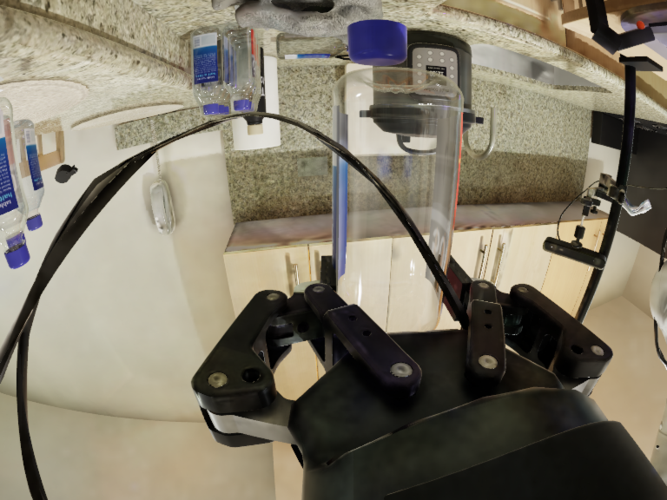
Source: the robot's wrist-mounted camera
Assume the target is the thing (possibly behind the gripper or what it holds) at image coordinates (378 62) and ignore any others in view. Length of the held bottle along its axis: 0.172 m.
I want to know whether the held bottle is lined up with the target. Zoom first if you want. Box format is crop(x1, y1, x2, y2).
crop(240, 10, 480, 250)
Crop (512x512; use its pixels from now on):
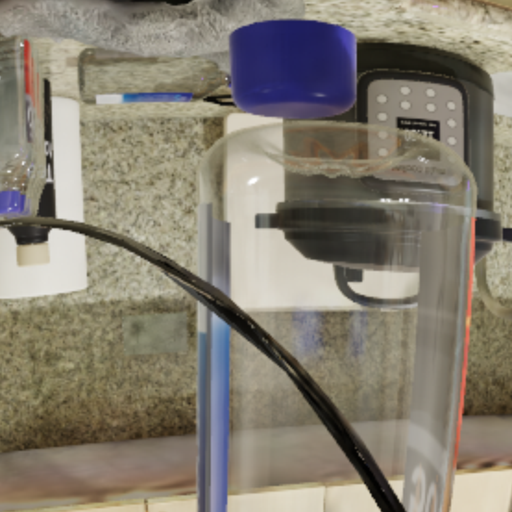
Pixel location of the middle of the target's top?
(294,111)
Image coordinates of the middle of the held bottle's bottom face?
(333,143)
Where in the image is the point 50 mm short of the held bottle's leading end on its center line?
(328,349)
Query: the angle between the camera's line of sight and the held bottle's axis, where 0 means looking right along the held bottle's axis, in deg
78 degrees
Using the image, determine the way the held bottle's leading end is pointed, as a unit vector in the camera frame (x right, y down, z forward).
[0.00, -0.94, -0.35]
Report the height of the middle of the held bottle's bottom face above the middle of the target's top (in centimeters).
0.93 cm
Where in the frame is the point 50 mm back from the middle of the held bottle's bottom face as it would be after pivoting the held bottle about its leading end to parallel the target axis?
(332,347)
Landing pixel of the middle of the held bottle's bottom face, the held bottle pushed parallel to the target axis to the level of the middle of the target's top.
(332,106)
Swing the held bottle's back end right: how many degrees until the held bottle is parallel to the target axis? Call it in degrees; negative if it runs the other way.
+1
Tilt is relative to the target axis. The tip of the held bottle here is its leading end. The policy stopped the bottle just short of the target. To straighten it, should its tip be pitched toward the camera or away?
Its tip should be pitched toward the camera.
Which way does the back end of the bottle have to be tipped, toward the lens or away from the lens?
Away from the lens
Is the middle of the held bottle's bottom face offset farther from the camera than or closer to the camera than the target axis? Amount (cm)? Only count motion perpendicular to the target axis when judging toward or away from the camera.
Unclear from this view: probably between 1.50 cm closer and 0.40 cm closer. A closer look or another angle would help.
